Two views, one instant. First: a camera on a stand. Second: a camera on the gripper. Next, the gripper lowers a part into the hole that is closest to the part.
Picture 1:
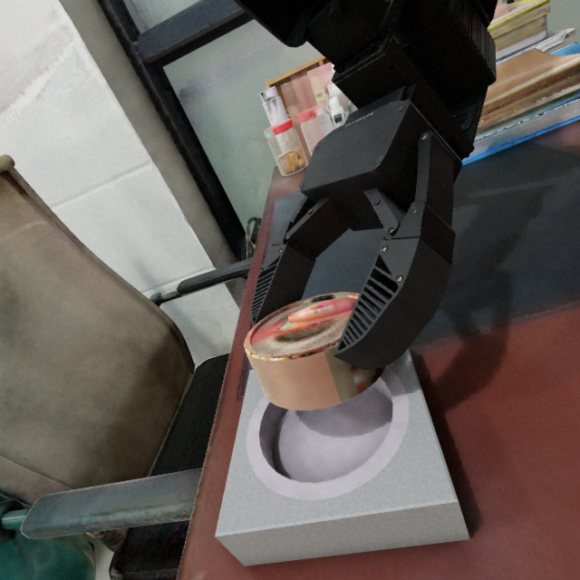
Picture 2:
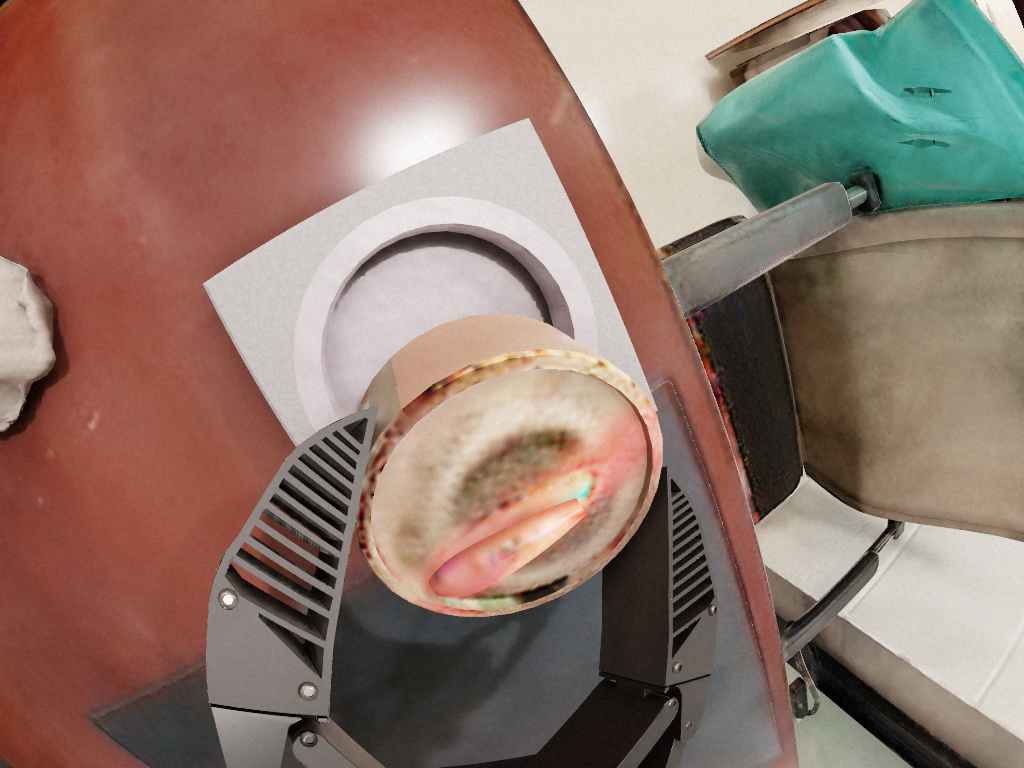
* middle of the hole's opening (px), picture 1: [322, 413]
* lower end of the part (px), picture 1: [323, 368]
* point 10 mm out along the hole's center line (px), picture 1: [316, 402]
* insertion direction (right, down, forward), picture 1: [0.38, 0.80, 0.47]
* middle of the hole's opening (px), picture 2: [453, 355]
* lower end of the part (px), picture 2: [485, 441]
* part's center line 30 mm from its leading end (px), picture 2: [520, 503]
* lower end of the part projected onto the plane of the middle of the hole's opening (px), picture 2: [478, 432]
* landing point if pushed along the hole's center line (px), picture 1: [328, 379]

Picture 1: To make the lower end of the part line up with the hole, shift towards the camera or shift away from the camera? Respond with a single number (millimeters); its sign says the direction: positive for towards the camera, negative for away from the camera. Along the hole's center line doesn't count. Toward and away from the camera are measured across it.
22.0

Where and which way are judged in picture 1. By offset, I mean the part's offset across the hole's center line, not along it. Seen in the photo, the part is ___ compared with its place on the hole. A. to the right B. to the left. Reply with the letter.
A

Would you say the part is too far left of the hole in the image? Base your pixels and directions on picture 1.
No

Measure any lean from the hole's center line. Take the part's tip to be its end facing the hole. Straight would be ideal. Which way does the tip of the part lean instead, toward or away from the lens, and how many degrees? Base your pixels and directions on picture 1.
Toward the lens, 11°

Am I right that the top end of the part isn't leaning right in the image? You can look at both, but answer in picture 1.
No

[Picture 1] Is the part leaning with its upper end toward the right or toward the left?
Its upper end is leaning toward the right.

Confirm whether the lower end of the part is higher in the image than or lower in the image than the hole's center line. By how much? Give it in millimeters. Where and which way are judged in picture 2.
lower, 24.2 mm
